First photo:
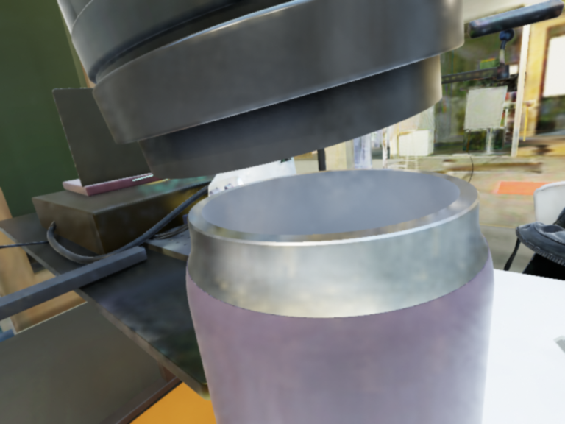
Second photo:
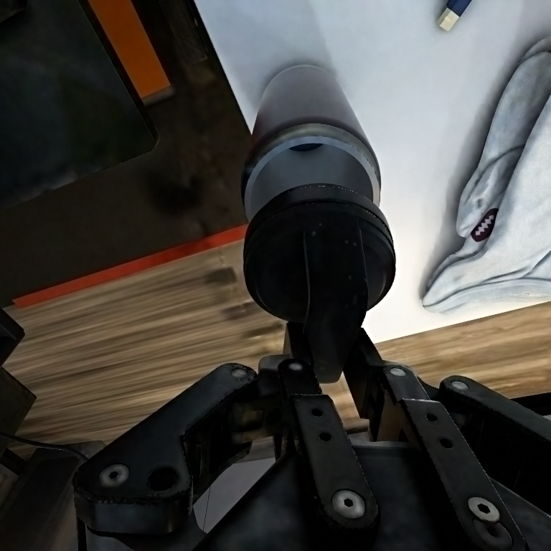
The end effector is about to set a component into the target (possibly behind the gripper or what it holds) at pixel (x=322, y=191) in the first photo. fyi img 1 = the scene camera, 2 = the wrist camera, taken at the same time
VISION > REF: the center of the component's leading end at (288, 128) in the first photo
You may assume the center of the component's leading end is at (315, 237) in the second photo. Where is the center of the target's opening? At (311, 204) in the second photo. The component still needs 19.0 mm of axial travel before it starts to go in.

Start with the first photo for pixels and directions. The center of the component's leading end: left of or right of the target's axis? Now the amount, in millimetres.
7.5 mm left

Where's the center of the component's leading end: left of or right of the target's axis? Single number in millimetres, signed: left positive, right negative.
7.5

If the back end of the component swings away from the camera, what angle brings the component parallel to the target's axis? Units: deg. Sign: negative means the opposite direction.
6.7

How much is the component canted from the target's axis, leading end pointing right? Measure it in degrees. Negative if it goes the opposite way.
8.0

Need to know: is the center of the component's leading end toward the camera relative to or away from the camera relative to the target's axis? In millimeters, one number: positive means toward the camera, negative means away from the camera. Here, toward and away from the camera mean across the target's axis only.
7.4

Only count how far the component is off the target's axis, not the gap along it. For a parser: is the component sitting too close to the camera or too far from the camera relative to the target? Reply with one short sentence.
It is too close to the camera.

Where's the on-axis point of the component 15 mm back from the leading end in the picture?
(272, 65)

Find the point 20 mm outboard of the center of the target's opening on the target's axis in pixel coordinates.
(316, 121)

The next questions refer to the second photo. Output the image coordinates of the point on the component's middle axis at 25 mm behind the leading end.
(318, 269)

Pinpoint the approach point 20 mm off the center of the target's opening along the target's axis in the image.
(313, 221)

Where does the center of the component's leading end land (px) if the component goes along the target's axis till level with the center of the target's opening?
(313, 220)

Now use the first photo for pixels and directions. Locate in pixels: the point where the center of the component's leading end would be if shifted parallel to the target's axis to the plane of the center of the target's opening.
(296, 200)

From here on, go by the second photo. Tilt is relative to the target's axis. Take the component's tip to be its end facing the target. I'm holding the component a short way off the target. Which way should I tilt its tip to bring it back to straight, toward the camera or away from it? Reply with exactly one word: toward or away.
away
